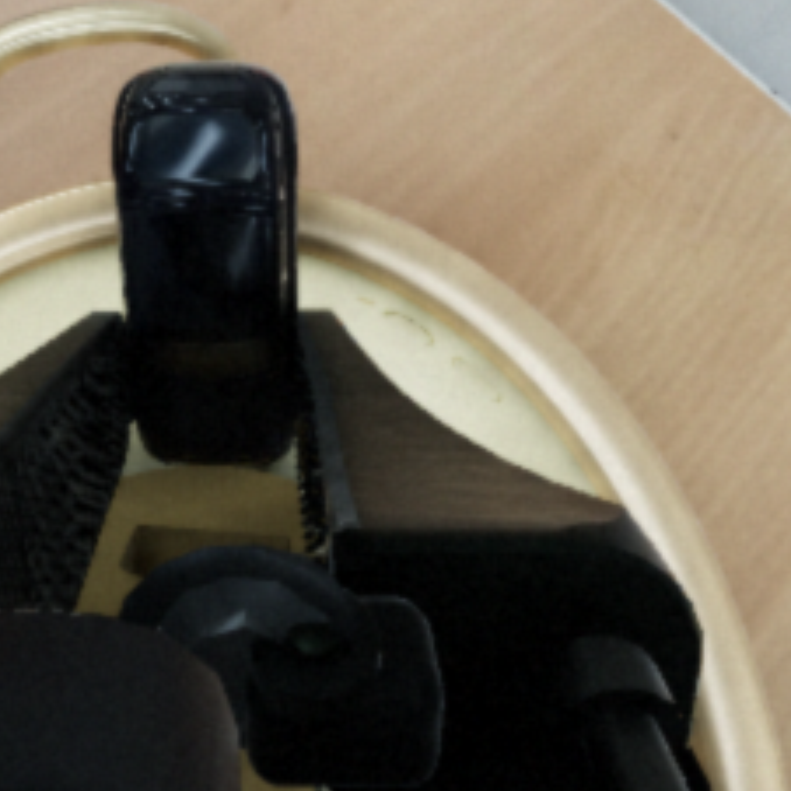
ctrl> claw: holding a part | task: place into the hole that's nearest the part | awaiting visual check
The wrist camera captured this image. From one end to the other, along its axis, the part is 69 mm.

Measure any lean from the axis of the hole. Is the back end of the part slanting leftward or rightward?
It slants leftward.
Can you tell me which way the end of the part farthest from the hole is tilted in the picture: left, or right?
Left
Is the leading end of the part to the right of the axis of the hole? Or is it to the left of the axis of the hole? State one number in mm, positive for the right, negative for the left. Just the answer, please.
0.8
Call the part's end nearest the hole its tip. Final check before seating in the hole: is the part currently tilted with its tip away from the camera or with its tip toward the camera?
It is tilted with its tip 11.2° away from the camera.
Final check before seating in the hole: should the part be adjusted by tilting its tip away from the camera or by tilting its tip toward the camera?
It should be adjusted by tilting its tip 11.2° toward the camera.
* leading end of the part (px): (220, 457)
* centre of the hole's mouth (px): (208, 555)
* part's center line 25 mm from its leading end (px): (215, 326)
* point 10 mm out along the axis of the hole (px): (213, 500)
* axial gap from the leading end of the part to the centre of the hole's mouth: 17.8 mm
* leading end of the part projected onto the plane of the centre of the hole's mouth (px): (213, 556)
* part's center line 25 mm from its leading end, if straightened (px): (231, 315)
